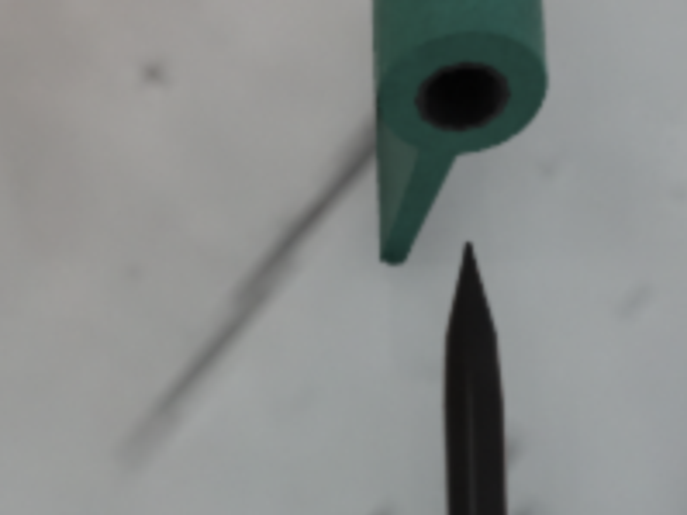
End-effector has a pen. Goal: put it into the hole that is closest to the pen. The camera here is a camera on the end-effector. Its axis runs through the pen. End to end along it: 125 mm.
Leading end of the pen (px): (468, 243)
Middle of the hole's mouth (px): (462, 98)
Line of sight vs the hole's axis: 50.8°
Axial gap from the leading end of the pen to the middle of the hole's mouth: 23 mm
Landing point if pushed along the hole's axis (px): (461, 107)
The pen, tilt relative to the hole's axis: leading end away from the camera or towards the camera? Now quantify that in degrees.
Towards, 8.6°
